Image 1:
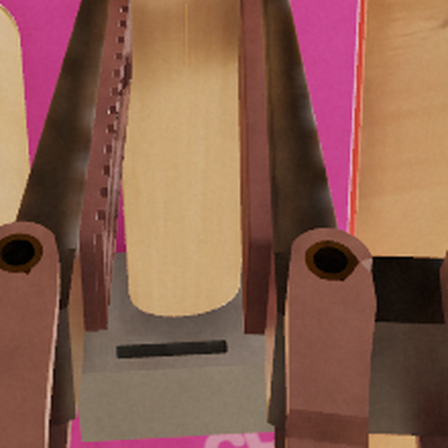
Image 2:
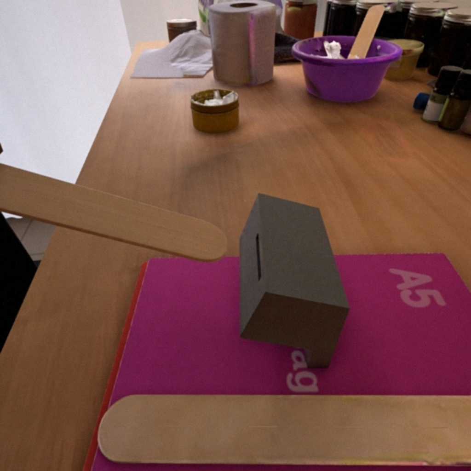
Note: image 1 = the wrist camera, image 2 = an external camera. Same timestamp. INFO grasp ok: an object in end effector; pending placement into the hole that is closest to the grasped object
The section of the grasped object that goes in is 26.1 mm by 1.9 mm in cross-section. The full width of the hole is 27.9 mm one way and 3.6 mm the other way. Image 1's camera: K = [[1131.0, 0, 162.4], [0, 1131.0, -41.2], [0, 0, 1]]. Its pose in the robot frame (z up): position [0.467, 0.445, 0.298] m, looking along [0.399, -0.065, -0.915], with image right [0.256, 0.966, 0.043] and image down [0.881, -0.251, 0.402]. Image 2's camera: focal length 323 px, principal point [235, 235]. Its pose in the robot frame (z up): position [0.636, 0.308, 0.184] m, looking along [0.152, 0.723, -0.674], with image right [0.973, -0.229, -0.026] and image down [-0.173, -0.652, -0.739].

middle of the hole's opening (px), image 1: [171, 349]
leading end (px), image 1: [184, 313]
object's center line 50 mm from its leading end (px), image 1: [186, 202]
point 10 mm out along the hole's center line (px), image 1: [171, 328]
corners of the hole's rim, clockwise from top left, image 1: [115, 345], [226, 340], [228, 353], [116, 359]
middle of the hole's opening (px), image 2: [258, 255]
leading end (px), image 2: [227, 246]
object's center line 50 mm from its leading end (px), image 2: [113, 215]
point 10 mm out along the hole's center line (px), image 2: [236, 251]
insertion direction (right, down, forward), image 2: [0.96, 0.21, 0.19]
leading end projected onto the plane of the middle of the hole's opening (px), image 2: [256, 253]
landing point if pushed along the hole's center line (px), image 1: [183, 343]
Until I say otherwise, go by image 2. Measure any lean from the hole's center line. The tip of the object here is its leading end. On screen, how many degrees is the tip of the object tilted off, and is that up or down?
3°, down
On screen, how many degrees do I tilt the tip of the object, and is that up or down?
3°, up
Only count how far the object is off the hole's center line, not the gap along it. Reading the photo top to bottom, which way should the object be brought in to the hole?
Toward the bottom
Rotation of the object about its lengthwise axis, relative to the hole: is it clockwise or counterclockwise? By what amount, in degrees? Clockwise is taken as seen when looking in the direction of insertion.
counterclockwise, 2°
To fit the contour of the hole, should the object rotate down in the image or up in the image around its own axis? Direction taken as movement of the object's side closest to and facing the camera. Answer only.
down
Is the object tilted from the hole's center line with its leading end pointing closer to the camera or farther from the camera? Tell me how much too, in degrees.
farther, 3°
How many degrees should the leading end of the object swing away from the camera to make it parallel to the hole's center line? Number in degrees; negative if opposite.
-3
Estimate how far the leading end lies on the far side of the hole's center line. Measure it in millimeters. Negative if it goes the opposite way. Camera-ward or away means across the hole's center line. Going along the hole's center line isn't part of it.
3
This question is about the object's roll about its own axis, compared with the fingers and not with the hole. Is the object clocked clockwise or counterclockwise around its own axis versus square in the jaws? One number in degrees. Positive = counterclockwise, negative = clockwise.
8
